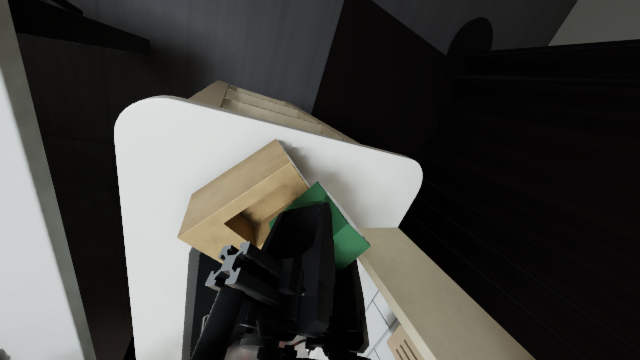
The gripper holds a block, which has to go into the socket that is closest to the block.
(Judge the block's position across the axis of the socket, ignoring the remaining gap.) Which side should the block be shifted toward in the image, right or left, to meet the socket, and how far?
Left, 22 mm
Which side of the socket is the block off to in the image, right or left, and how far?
Right, 22 mm
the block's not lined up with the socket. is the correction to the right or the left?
to the left
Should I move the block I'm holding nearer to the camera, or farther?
I should move it farther.
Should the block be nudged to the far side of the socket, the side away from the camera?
Yes
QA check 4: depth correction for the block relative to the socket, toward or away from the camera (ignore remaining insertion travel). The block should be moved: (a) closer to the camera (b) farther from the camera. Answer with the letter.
b
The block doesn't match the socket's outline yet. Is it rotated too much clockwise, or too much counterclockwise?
It's rotated too much counterclockwise.
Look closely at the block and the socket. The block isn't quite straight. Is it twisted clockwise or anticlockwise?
anticlockwise
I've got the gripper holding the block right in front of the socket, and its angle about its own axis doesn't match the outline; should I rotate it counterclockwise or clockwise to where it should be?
Rotate it 8° clockwise.
